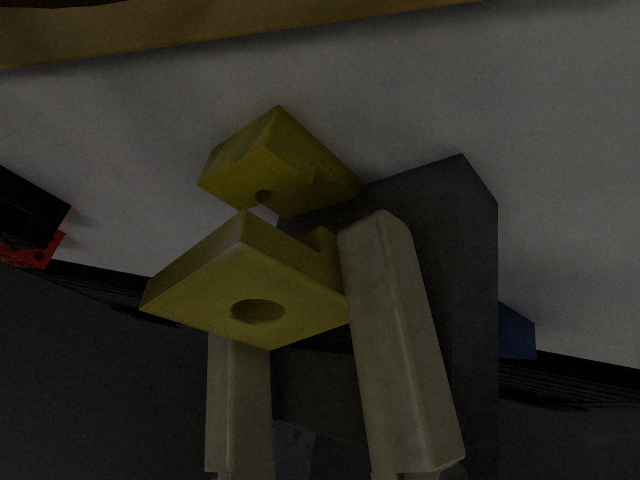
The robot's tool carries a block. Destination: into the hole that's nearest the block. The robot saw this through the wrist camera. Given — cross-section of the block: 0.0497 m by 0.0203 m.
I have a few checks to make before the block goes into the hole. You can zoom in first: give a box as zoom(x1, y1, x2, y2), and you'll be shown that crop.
zoom(90, 100, 470, 480)
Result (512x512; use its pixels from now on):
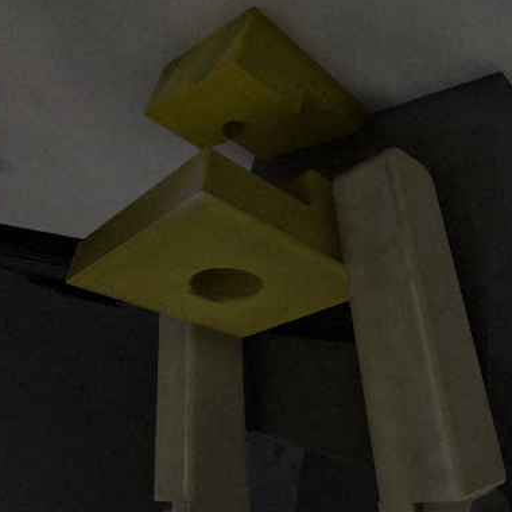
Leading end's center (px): (306, 279)
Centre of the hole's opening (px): (332, 301)
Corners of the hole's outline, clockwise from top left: (281, 268), (413, 262), (403, 348), (265, 333)
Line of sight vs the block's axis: 49°
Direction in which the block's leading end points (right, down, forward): [0.68, 0.43, 0.59]
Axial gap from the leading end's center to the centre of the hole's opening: 13 mm
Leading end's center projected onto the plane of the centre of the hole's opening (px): (335, 293)
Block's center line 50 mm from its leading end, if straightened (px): (138, 201)
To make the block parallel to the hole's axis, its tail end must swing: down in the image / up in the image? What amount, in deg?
0°
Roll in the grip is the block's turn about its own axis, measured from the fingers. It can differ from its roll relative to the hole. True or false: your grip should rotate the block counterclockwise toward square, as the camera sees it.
False
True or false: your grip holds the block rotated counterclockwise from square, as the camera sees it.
True
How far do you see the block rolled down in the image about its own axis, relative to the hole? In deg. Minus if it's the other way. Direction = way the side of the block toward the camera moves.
-17
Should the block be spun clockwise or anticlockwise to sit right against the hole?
clockwise
